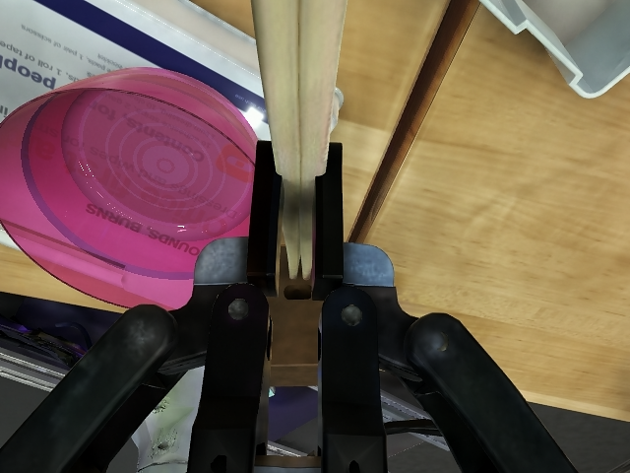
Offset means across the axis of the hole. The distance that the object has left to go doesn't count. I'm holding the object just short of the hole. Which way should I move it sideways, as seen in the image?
Left.
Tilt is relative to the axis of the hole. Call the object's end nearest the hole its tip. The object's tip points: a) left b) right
a
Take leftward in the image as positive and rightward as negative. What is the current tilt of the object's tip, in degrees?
2°
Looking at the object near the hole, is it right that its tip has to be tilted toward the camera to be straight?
Yes
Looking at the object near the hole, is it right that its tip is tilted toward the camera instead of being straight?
No
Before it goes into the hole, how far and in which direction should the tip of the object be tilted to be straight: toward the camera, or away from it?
18° toward the camera
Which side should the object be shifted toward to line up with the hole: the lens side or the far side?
the lens side
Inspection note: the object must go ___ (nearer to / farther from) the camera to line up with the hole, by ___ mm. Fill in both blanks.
Nearer to, 7.6 mm
